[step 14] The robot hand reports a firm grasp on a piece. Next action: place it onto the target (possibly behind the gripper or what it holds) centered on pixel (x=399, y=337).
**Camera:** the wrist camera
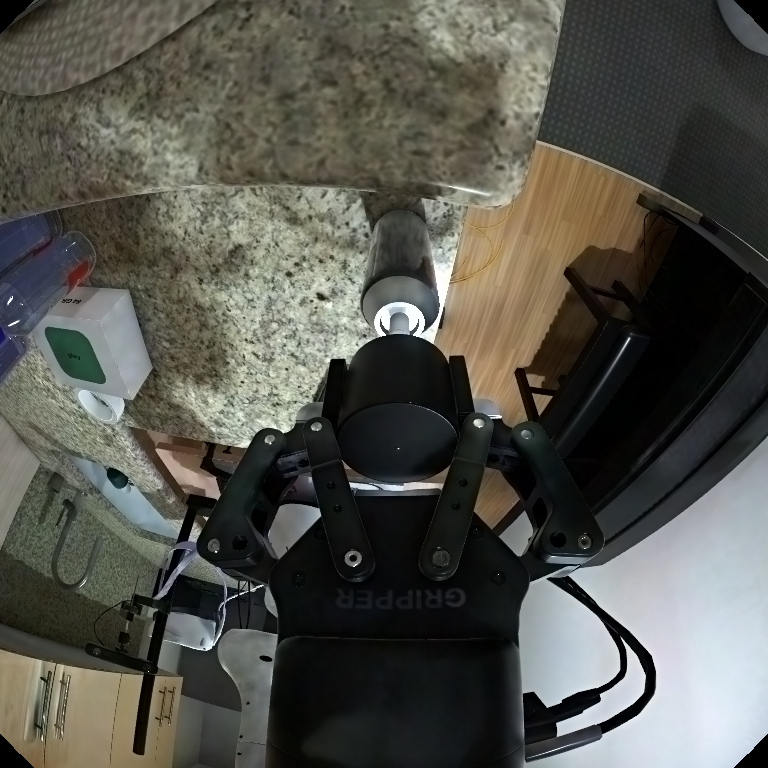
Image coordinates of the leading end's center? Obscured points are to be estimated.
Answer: [399, 377]
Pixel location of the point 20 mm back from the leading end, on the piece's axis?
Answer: [398, 404]
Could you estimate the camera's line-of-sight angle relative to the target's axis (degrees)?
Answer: 38
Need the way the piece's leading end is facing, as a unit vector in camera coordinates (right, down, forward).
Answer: [0.05, -0.63, 0.77]
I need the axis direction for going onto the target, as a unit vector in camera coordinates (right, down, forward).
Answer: [0.04, -0.71, 0.71]
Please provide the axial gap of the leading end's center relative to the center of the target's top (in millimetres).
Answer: 32.2
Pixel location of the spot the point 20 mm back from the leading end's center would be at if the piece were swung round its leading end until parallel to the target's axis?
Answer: [398, 407]
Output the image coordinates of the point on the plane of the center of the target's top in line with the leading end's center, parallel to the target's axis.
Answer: [400, 338]
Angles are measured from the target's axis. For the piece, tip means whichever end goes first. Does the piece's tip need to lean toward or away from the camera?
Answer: It needs to lean toward the camera.
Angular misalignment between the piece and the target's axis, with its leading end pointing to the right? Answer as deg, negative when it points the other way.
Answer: 0
